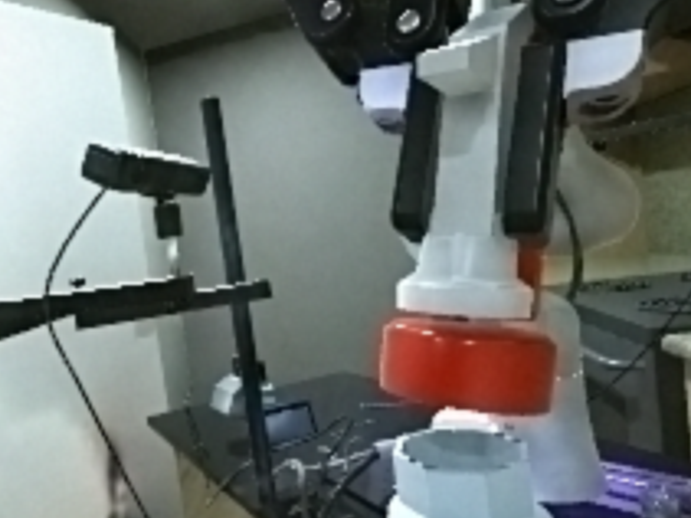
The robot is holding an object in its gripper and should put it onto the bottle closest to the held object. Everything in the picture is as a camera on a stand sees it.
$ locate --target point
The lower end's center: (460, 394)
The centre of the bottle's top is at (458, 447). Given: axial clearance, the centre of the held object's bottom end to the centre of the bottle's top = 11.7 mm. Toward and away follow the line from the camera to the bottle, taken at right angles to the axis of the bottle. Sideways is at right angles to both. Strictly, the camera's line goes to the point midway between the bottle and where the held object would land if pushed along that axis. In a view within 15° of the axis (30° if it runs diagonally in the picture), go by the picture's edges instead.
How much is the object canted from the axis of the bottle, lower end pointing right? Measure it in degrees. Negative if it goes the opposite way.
-10
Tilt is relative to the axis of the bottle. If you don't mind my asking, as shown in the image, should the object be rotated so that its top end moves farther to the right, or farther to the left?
Its top end should move 10° farther to the left.
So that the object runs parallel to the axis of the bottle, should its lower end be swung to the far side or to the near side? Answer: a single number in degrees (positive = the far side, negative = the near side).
6
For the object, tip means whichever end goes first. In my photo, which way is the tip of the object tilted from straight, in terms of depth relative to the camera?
Toward the camera
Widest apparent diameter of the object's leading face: 174 px
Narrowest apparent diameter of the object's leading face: 27 px
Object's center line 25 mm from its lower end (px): (469, 281)
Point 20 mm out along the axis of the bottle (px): (448, 359)
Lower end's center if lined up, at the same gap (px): (452, 396)
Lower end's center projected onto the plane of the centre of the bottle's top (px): (466, 446)
